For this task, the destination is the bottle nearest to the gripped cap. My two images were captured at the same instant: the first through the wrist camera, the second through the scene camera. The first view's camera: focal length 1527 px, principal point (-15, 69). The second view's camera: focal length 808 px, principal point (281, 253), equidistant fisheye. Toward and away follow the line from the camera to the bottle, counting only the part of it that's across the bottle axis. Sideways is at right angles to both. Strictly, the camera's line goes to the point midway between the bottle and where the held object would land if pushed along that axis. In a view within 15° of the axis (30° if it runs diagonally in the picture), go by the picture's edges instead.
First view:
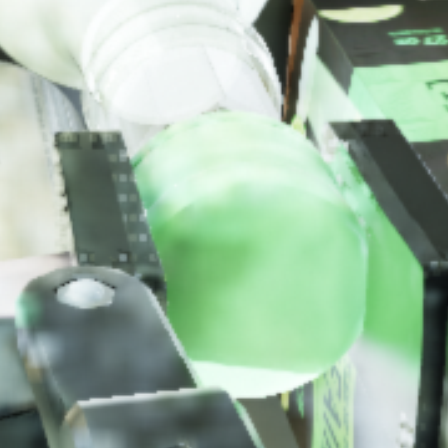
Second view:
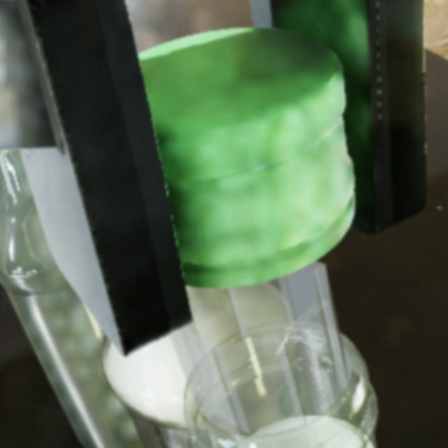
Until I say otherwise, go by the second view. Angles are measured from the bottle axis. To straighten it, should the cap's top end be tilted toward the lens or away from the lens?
Away from the lens, 4 degrees.
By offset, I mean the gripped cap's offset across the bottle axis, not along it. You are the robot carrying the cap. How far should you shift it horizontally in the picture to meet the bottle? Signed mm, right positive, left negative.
-1.5 mm
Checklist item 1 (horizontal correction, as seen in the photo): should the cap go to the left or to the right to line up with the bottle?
Left
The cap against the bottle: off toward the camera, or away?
toward the camera
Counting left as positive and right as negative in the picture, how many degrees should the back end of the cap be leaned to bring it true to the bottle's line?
4°
